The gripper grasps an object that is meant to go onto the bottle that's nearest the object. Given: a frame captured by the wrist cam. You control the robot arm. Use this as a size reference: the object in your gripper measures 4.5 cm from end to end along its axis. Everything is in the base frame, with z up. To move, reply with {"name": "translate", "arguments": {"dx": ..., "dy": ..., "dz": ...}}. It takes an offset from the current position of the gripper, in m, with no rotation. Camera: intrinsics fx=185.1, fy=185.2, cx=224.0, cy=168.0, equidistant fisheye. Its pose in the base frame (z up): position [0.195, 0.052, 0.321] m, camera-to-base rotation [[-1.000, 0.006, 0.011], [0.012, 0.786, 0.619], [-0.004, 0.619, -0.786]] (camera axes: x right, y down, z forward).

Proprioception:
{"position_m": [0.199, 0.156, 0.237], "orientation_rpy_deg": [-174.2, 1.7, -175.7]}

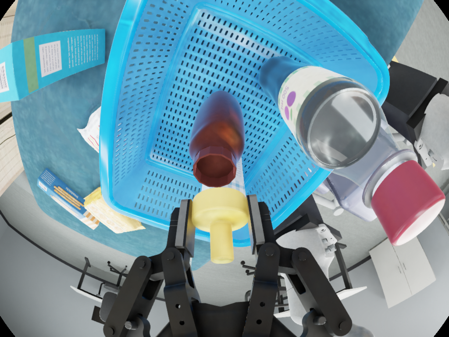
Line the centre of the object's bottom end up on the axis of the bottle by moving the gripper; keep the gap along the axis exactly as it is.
{"name": "translate", "arguments": {"dx": 0.004, "dy": -0.014, "dz": 0.000}}
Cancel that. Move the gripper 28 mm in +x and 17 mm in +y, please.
{"name": "translate", "arguments": {"dx": 0.028, "dy": 0.017, "dz": 0.000}}
